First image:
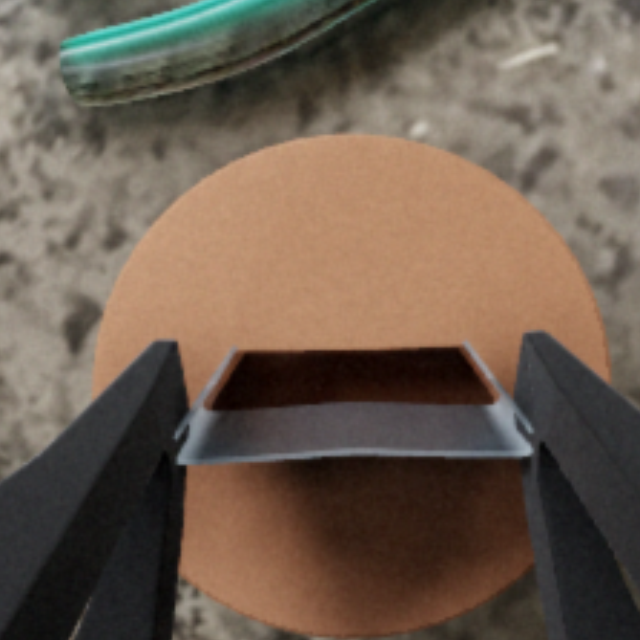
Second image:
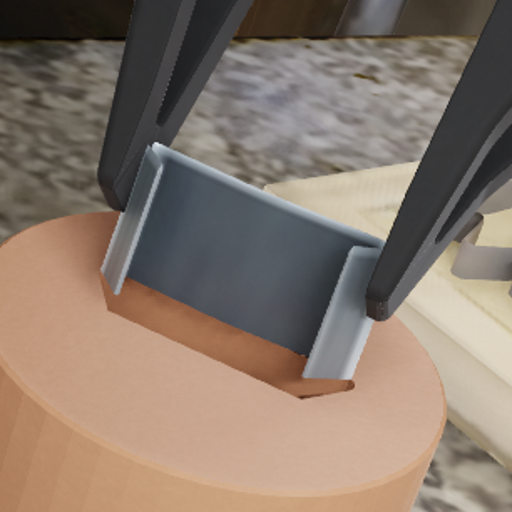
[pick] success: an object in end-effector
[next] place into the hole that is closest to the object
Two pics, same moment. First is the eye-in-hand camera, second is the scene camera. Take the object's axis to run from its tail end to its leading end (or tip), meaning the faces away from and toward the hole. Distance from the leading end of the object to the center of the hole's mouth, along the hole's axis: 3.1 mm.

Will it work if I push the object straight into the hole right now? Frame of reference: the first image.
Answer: Not yet. Swing the object's tail end 12° up in the image, pivoting on its leading end. Move the object 1.8 mm down in the image. Then slide it straight in.
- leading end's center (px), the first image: (350, 380)
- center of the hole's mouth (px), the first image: (351, 390)
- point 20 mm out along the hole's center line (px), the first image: (349, 399)
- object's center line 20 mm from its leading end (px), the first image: (352, 417)
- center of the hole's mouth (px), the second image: (217, 338)
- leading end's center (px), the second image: (219, 327)
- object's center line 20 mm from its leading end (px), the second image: (259, 219)
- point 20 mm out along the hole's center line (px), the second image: (251, 239)
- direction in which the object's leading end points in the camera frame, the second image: [-0.35, 0.90, 0.25]
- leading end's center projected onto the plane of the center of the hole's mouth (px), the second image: (214, 343)
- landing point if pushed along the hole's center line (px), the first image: (351, 379)

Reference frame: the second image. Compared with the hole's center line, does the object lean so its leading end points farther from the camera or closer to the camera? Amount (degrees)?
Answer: closer, 12°

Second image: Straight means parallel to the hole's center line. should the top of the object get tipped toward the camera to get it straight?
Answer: yes
